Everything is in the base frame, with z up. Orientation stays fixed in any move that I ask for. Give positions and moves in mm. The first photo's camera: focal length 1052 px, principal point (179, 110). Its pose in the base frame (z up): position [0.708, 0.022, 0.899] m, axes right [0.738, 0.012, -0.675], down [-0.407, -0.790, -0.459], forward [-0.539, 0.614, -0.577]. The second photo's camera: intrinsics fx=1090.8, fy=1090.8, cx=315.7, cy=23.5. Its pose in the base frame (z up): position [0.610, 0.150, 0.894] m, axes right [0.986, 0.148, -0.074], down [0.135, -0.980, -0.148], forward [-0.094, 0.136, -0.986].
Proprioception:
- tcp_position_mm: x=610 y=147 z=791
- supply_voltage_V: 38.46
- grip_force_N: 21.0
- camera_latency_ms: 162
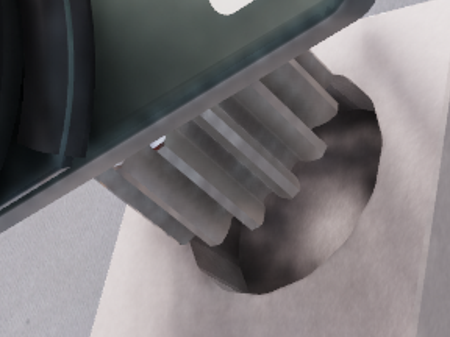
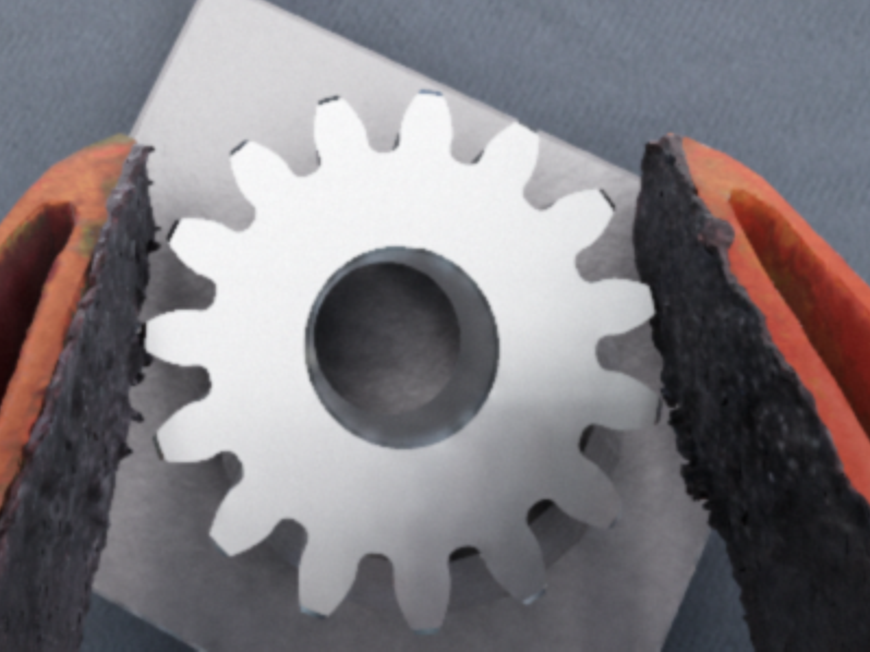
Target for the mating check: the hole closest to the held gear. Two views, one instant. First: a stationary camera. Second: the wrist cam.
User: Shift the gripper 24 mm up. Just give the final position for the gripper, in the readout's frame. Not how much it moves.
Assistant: x=610 y=147 z=815
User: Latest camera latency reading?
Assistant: 162 ms
